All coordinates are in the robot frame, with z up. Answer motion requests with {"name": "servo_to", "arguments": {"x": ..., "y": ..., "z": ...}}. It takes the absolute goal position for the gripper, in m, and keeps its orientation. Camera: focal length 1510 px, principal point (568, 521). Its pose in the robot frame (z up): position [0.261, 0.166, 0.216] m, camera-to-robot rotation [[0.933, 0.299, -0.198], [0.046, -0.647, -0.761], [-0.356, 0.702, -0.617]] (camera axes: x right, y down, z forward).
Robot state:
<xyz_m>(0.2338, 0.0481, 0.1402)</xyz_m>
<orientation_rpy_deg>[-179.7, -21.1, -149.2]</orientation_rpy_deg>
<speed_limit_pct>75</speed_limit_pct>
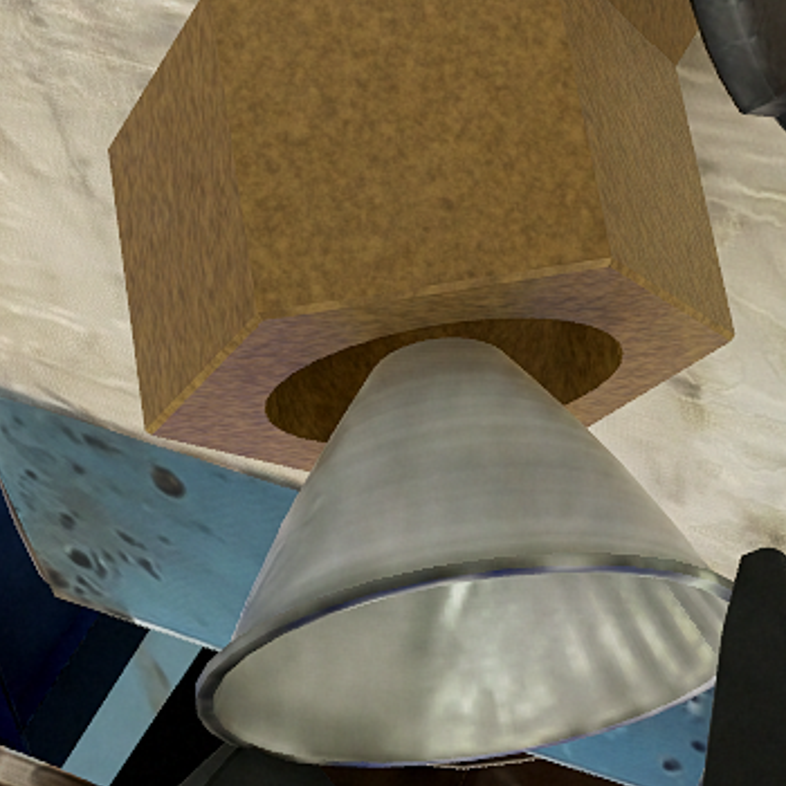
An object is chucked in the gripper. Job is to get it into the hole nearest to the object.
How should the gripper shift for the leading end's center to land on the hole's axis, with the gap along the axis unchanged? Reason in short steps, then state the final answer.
Now at (0.2338, 0.0481, 0.1402)
Move by (-0.0013, -0.0095, -0.0049)
x: 0.2338 - 0.0013 = 0.2325
y: 0.0481 - 0.0095 = 0.0386
z: 0.1402 - 0.0049 = 0.1353
=> {"name": "servo_to", "arguments": {"x": 0.2325, "y": 0.0386, "z": 0.1353}}
